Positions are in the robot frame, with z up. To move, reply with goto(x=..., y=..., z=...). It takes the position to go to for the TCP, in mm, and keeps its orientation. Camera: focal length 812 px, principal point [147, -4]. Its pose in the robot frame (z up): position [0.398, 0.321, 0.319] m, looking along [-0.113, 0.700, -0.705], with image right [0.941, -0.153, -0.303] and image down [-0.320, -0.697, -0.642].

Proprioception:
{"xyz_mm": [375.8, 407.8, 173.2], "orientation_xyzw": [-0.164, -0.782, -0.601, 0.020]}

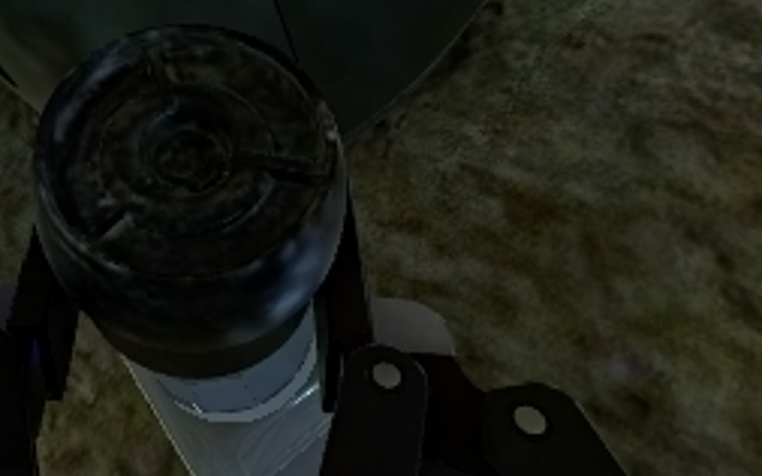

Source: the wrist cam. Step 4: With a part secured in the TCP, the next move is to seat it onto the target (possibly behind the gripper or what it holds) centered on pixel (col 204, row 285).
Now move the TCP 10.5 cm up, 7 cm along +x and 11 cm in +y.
goto(x=445.8, y=517.8, z=278.2)
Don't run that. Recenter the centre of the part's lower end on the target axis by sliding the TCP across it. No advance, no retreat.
goto(x=372.8, y=411.6, z=173.2)
